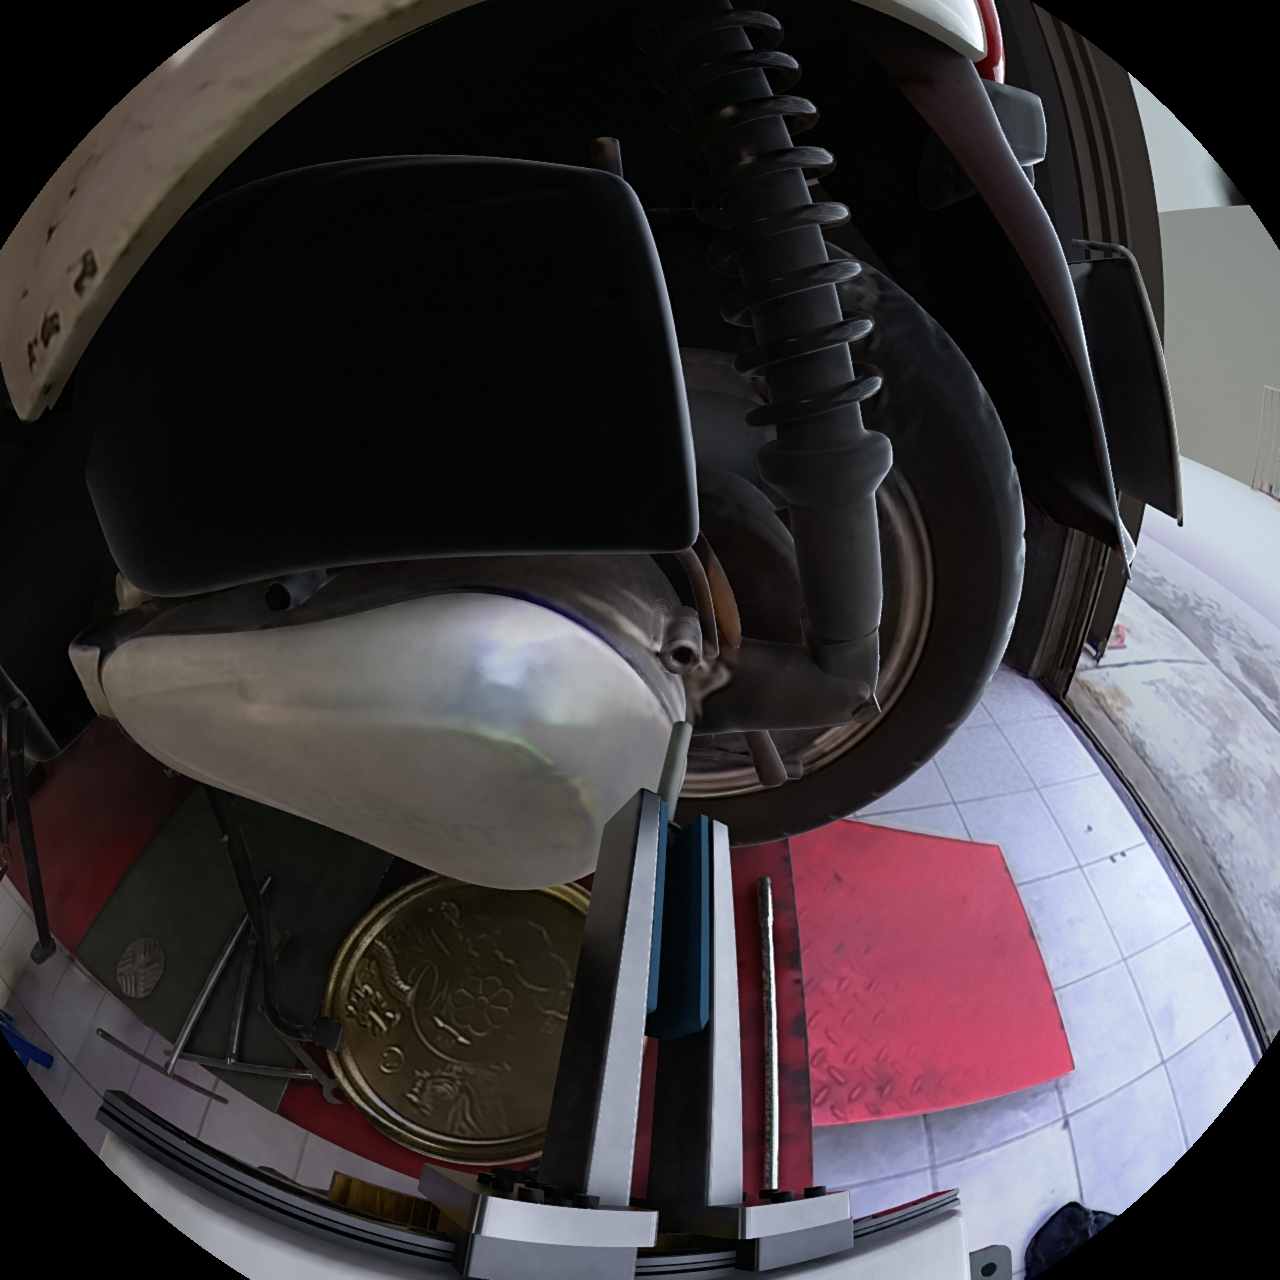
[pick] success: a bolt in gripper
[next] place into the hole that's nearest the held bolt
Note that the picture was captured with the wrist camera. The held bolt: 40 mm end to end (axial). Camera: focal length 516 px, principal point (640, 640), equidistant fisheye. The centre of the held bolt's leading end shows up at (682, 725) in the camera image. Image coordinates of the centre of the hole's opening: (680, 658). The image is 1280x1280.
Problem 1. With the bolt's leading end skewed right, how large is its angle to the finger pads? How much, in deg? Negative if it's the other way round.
+1
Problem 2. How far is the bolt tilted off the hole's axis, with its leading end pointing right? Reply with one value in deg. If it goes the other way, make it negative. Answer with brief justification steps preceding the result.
Leading end at (682, 725)
20 mm back along its center line: (670, 782)
If it were straight, that would be at (680, 773)
The difference has a component of 9.0 px left
At about 3.64 px/mm, that's 9.0 / 3.64 = 2.5 mm
Its back end leans asin(2.5 / 20) = 7° that way, so its leading end points right
Answer: +7
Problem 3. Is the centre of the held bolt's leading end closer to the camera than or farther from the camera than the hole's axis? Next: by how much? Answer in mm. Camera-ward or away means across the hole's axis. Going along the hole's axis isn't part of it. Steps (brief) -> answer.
Leading end at (682, 725), hole at (680, 658)
Gap along the axis ≈ 33.3 mm
Pushed straight in, it lands at (686, 664)
Its miss has a component of 5.9 px farther from the camera
Scale that way ≈ 2.37 px/mm
Offset = 5.9 / 2.37 = 2.5 mm
Answer: 2.5 mm farther
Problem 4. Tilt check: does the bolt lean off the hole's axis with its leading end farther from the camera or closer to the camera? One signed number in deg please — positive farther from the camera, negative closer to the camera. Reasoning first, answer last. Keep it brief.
If it were straight, the bolt would be seen about 41° from end-on
It's seen about 55° from end-on
Its back end leans 55 - 41 = 14° farther from the camera, so its leading end points closer to the camera
Answer: -14
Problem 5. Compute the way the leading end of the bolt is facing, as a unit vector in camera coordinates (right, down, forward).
[0.22, -0.69, 0.69]
